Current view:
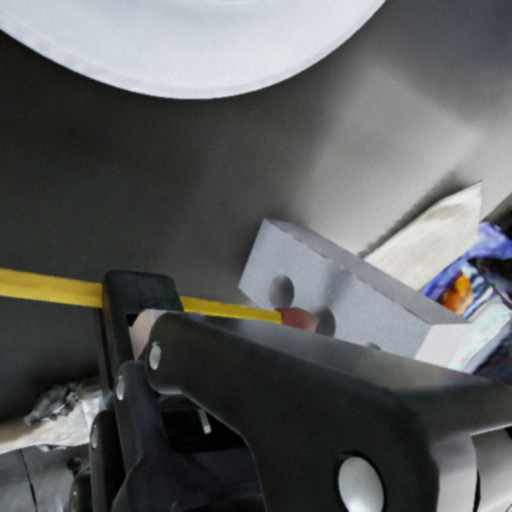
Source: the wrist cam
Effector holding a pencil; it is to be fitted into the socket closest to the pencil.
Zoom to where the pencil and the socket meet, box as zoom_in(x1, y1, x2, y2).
zoom_in(210, 240, 360, 390)
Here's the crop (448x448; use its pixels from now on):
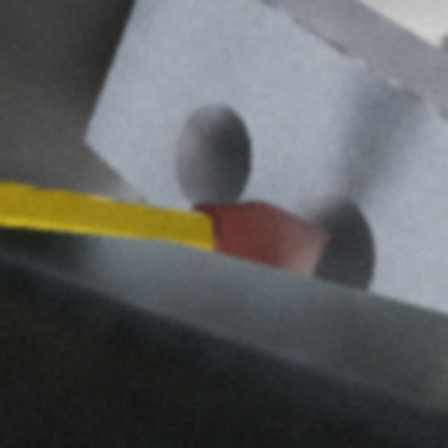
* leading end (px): [316, 255]
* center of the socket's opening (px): [325, 253]
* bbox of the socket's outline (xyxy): [280, 190, 375, 316]
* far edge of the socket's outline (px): [280, 254]
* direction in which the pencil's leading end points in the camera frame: [0.82, 0.20, 0.54]
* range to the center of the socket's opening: 17.2 cm
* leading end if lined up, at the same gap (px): [314, 253]
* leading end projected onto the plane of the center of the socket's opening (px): [327, 255]
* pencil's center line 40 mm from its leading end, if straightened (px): [94, 260]

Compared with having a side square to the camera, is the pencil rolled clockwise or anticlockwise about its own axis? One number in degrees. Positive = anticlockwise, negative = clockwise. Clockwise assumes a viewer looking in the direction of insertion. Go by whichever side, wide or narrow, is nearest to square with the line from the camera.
-28

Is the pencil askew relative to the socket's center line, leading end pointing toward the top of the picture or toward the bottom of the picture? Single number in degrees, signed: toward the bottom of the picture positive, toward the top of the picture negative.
7

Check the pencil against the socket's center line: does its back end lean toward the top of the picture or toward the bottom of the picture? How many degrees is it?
up, 7°

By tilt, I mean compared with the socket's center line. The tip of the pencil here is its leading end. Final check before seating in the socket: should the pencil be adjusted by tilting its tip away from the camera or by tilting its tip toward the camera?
It should be adjusted by tilting its tip 5° away from the camera.
